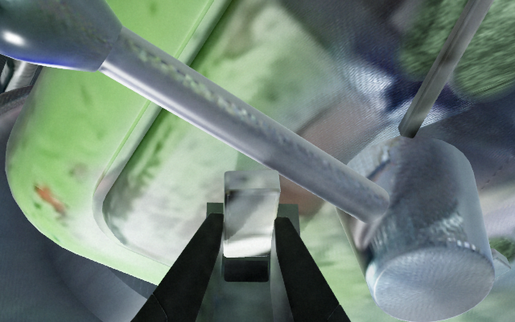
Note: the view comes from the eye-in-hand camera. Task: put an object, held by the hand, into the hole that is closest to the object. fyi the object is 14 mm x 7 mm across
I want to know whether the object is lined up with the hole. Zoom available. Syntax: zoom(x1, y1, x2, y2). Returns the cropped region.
zoom(170, 102, 390, 322)
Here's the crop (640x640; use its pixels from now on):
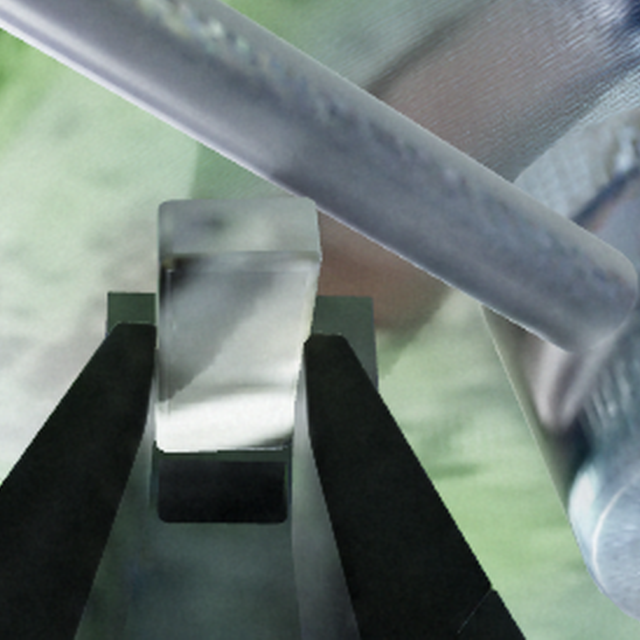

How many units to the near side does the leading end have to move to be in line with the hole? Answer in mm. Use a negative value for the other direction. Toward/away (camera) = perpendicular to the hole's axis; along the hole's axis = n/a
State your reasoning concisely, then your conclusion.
Leading end at [223, 424], hole at [222, 491]
Gap along the axis ≈ 25.3 mm
Pushed straight in, it lands at [216, 539]
Its miss has a component of 47.6 px to the near side
Scale that way ≈ 7.83 px/mm
Offset = 47.6 / 7.83 = 6.1 mm
So: -6.1

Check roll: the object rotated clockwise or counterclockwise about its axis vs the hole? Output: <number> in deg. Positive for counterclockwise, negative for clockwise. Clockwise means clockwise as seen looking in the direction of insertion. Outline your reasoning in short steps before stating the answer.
Across its leading end, its midline runs from [155, 426] to [291, 422]
Matched to the hole, that would run from [155, 423] to [291, 425]
So it's rolled about 3° counterclockwise
So: 3

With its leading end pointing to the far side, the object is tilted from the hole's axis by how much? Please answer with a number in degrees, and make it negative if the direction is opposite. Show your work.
Leading end at [223, 424]
30 mm back along its center line: [237, 250]
If it were straight, that would be at [235, 246]
The difference has a component of 3.4 px to the near side
At about 9.12 px/mm, that's 3.4 / 9.12 = 0.4 mm
Its tail end leans asin(0.4 / 30) = 1° that way, so its leading end points to the far side
So: 1

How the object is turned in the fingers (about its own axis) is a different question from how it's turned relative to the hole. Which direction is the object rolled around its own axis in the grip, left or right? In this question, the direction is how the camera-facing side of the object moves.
right

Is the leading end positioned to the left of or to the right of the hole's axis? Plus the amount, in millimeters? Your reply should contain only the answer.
left, 0.4 mm

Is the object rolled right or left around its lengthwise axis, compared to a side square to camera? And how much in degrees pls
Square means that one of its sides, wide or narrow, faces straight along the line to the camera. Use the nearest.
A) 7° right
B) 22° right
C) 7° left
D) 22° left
A

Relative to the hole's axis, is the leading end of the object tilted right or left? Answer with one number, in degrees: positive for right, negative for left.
0

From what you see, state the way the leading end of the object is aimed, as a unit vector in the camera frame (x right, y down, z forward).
[-0.06, 0.63, 0.77]

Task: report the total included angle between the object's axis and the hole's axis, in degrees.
1°
